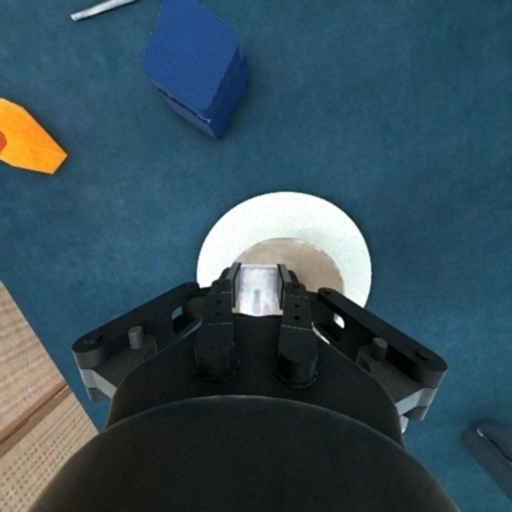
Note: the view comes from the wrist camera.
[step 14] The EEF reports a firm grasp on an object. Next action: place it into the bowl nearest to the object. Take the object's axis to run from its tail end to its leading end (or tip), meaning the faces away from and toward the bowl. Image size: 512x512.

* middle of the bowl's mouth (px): (282, 298)
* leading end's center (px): (257, 294)
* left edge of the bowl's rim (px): (224, 302)
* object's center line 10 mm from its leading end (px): (257, 299)
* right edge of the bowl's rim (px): (342, 294)
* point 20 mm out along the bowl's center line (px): (284, 309)
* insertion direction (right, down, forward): [0.04, -0.23, 0.97]
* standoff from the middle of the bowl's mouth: 12 mm
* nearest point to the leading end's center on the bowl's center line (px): (283, 304)
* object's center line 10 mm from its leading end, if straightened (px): (257, 300)
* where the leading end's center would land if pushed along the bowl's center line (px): (258, 289)

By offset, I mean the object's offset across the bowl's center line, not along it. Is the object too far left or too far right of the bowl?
left

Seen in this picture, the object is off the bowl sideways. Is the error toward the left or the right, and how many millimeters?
Toward the left, 23 mm

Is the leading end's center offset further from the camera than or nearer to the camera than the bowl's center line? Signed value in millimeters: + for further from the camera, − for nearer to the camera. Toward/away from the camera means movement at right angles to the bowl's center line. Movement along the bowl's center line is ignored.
-11

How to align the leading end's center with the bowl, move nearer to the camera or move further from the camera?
further
